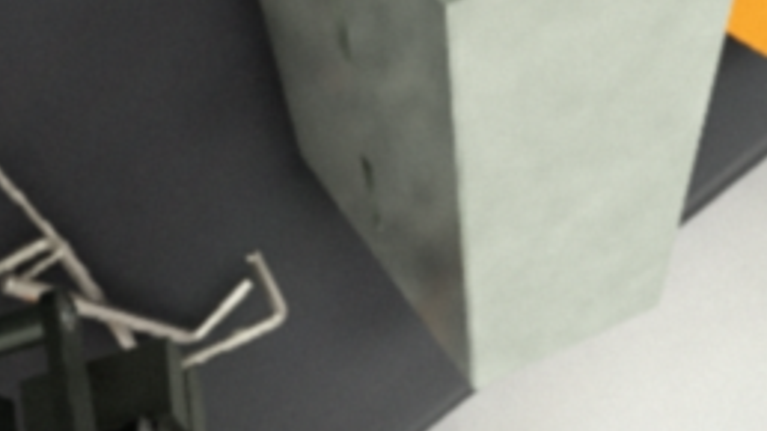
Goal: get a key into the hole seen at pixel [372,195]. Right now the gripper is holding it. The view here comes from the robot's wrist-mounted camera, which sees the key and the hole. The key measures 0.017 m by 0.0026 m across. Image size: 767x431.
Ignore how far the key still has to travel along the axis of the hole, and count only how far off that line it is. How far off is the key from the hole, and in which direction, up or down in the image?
6.5 mm down

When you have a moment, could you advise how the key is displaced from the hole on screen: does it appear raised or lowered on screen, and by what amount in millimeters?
Lowered, 6.5 mm

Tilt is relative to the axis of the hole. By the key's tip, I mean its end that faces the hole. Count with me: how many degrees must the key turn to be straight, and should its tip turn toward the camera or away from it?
5 degrees, away from the camera.

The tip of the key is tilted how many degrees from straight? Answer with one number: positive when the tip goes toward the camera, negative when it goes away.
+5°

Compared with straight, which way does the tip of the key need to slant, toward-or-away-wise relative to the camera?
Away from the camera

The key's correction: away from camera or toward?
Away from the camera.
